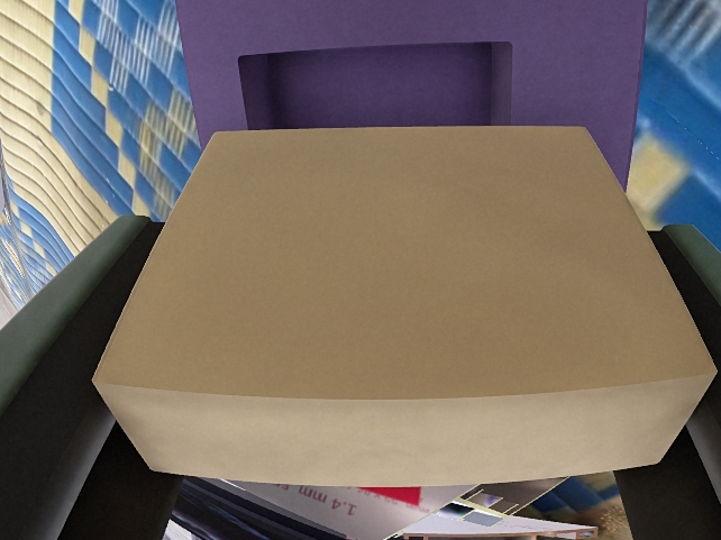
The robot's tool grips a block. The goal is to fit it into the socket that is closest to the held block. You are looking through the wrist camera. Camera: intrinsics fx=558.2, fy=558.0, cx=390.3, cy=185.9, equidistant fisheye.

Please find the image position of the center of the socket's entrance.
(381, 172)
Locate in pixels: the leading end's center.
(401, 272)
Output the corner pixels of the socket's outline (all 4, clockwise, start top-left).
(236, 56), (512, 41), (502, 270), (275, 278)
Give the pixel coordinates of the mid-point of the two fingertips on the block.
(405, 290)
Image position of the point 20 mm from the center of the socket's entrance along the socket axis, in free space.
(378, 225)
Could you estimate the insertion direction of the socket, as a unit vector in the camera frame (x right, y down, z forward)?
[0.01, -0.46, 0.89]
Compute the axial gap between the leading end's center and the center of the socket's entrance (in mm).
33.1 mm
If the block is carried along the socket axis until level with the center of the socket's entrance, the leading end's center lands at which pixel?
(399, 172)
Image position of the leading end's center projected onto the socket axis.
(376, 271)
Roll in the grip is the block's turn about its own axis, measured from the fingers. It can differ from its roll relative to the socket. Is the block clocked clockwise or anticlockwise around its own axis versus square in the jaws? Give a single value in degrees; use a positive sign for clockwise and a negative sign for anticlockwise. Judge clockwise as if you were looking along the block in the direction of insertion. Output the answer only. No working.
-1
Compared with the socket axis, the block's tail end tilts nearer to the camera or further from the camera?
further
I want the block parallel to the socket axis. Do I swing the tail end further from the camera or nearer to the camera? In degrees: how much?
nearer, 6°
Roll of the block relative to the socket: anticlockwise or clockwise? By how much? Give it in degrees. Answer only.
clockwise, 2°
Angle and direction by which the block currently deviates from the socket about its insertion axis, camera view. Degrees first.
2° clockwise
